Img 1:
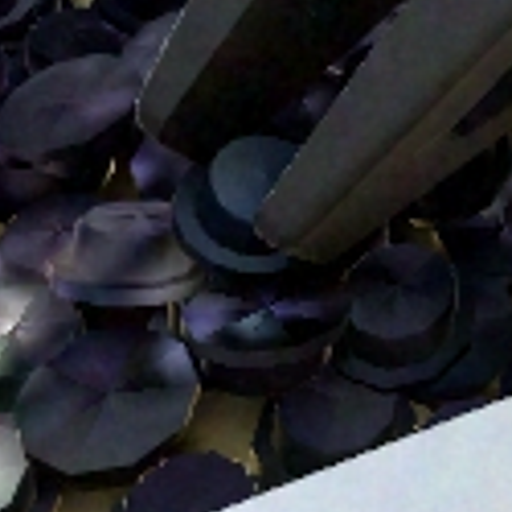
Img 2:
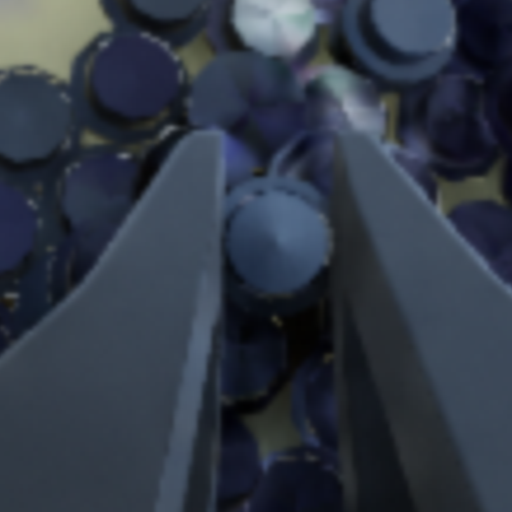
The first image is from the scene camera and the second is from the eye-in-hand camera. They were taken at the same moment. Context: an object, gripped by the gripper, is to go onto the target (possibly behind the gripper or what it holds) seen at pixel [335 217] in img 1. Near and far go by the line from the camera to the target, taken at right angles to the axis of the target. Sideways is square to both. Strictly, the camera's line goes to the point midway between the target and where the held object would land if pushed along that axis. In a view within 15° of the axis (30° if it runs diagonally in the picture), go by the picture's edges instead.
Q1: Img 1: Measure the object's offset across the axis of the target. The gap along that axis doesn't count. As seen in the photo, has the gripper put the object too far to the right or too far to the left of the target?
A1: It has put it too far to the left.
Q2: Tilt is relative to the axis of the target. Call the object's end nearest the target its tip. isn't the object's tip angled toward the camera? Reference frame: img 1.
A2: no
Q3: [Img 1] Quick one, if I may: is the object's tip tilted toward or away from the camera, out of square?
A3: Away
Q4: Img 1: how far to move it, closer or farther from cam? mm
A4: farther, 5.3 mm
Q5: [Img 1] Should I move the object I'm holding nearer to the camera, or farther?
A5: I should move it farther.
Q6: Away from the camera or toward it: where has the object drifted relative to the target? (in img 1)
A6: Toward it
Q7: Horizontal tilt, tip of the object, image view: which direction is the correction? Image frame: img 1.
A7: Right
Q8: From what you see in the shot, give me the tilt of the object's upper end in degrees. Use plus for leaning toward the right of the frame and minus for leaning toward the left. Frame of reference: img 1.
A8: 14°
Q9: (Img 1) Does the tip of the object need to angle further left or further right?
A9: Further right
